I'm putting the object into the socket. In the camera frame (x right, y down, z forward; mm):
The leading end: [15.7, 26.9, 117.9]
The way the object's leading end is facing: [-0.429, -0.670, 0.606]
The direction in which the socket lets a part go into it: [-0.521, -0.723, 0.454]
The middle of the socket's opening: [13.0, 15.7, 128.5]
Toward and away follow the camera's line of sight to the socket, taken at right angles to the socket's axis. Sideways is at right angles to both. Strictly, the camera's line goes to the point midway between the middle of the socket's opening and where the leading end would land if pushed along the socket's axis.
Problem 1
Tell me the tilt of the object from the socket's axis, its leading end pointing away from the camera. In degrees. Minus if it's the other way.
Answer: 10
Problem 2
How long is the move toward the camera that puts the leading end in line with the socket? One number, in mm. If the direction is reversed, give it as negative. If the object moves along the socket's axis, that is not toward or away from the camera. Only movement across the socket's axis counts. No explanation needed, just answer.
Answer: -4.6
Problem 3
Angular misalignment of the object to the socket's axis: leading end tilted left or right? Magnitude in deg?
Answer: Right, 3°
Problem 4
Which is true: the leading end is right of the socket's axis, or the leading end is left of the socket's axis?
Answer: Left
